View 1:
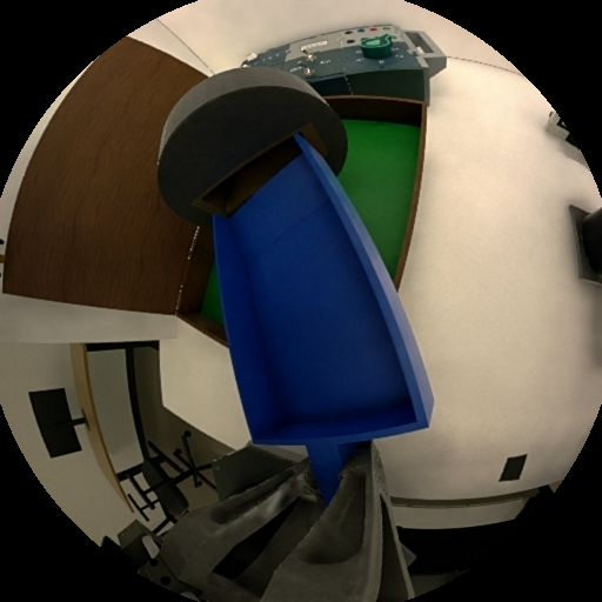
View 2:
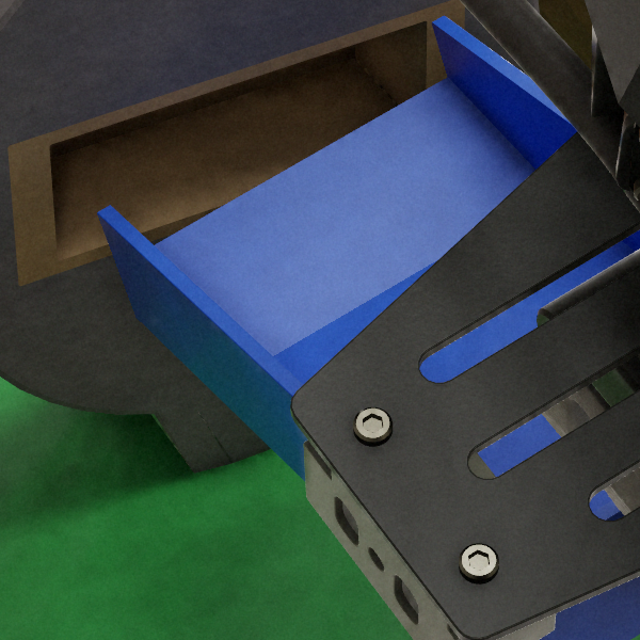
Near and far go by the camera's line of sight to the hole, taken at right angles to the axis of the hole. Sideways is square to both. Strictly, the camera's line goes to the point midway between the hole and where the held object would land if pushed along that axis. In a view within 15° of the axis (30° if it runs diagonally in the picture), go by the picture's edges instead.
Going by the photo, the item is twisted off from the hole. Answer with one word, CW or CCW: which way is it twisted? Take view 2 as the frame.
CCW
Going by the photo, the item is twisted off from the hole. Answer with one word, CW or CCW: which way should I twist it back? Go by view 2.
CW
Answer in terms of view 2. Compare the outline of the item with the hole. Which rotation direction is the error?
Counterclockwise
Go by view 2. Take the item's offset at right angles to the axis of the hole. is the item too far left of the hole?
no
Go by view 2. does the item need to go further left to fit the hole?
yes
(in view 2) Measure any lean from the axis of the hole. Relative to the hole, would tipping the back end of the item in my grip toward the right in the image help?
No
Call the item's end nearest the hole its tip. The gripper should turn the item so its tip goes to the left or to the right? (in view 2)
So the tip goes to the right.
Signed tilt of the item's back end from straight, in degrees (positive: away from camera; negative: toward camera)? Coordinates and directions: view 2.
-7°
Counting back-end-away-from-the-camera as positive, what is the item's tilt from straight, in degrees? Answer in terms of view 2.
-7 degrees
